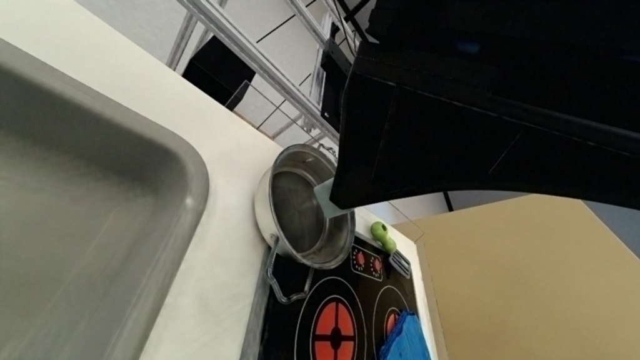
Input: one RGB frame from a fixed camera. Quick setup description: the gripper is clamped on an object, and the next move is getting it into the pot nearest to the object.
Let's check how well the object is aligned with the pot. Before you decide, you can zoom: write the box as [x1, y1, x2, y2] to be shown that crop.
[180, 80, 460, 360]
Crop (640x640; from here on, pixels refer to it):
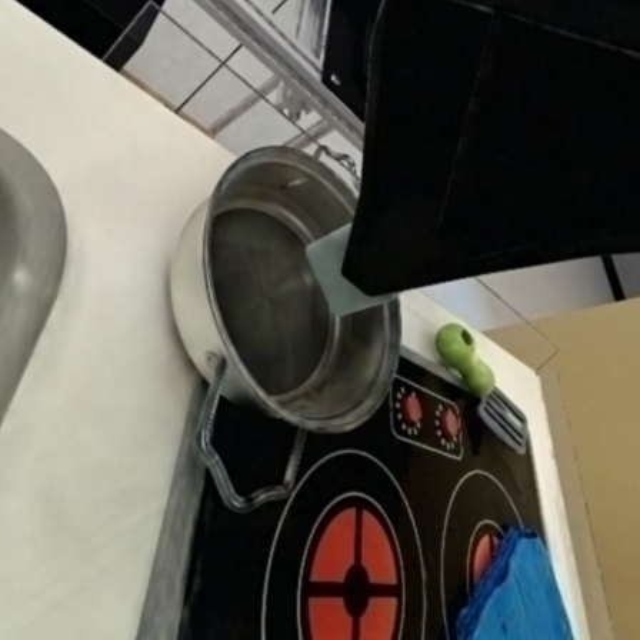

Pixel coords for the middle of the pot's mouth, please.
[322, 277]

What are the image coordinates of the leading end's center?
[339, 271]

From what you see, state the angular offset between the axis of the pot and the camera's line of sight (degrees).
52

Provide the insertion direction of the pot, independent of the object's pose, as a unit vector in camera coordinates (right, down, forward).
[-0.73, 0.34, 0.59]

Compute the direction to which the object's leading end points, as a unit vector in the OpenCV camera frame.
[-0.65, 0.35, 0.67]

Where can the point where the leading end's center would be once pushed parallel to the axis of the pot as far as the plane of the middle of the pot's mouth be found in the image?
[311, 282]

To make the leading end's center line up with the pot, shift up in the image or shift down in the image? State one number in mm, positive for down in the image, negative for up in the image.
0

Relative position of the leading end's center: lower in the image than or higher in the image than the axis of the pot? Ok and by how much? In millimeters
0 mm

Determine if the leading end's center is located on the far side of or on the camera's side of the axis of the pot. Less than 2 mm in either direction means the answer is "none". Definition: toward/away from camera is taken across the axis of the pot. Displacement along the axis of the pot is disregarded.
Camera's side

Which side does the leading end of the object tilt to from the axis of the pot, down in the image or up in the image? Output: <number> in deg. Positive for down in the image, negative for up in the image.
2

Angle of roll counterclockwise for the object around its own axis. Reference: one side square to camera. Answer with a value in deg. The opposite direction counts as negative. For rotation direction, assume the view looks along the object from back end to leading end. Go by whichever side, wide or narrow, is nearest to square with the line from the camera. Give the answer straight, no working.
4

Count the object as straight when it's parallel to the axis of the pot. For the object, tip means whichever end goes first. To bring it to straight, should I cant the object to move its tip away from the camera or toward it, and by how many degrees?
Tip toward the camera, 7°
